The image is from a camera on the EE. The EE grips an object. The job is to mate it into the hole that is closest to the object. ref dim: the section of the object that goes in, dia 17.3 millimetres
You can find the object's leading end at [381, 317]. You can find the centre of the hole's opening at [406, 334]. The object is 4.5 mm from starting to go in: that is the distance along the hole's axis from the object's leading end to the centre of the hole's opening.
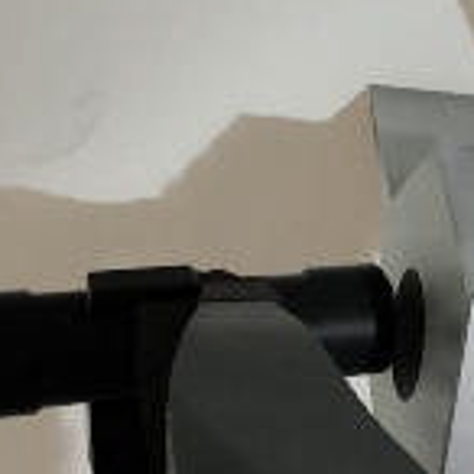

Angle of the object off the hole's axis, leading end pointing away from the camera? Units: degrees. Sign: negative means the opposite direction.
8.3

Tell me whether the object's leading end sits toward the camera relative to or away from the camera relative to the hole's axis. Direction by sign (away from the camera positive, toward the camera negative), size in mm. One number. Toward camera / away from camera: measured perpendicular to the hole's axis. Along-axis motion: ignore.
-0.9

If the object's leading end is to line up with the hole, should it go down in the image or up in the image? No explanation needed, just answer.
down

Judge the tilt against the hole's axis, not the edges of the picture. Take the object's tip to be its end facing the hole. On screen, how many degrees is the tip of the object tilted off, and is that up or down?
8.6°, up

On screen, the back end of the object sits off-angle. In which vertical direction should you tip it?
Up
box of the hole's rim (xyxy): [390, 267, 425, 402]
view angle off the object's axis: 69.1°
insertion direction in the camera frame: [0.99, 0.07, 0.16]
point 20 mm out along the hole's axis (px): [280, 326]
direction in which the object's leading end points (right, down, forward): [0.95, -0.08, 0.30]
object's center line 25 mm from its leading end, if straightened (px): [220, 307]
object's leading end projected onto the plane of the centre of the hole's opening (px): [408, 318]
